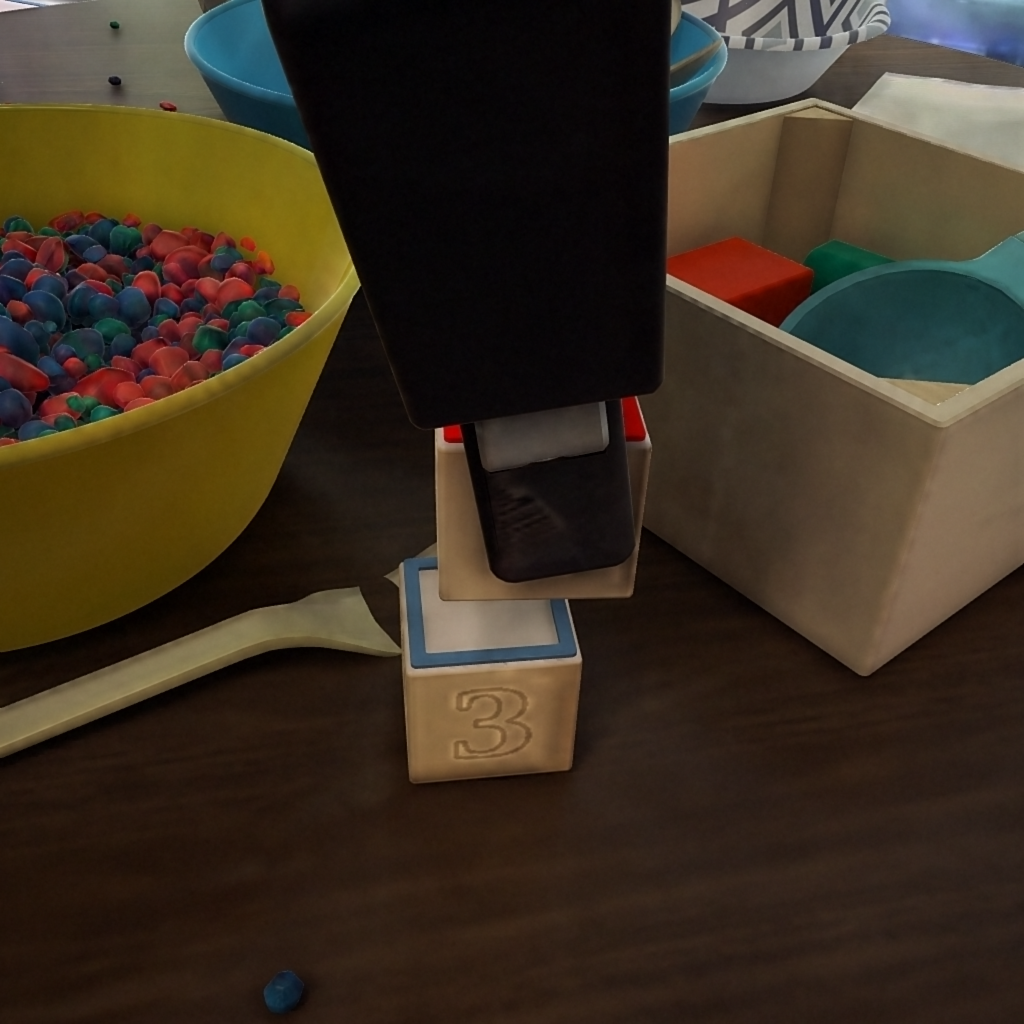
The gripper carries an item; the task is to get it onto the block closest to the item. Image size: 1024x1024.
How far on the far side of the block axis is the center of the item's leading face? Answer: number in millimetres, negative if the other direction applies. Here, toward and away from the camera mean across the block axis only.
-4.5
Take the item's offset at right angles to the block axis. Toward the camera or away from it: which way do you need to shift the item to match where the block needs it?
Away
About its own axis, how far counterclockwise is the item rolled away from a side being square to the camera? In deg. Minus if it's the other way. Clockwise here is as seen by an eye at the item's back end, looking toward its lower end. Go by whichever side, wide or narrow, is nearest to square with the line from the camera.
6.6
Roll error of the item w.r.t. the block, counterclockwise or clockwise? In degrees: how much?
3.3° clockwise
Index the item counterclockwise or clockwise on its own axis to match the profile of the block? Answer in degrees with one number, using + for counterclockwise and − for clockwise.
3.3
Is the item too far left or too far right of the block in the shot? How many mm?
Right, 6.9 mm
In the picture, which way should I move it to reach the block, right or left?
left
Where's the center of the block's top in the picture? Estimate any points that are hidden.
[486, 603]
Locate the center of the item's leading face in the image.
[528, 541]
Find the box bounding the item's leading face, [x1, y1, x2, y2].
[435, 486, 633, 605]
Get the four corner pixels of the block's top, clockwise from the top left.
[401, 557], [553, 548], [579, 653], [410, 665]
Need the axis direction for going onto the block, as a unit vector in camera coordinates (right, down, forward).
[-0.03, 0.80, 0.60]
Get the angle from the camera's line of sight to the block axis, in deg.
48.4
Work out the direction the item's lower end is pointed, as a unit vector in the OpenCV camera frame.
[-0.03, 0.80, 0.60]
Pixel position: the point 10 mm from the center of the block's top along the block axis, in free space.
[487, 560]
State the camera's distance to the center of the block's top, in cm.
20.1 cm
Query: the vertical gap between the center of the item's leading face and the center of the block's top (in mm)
18.0
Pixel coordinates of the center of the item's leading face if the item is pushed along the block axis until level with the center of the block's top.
[524, 622]
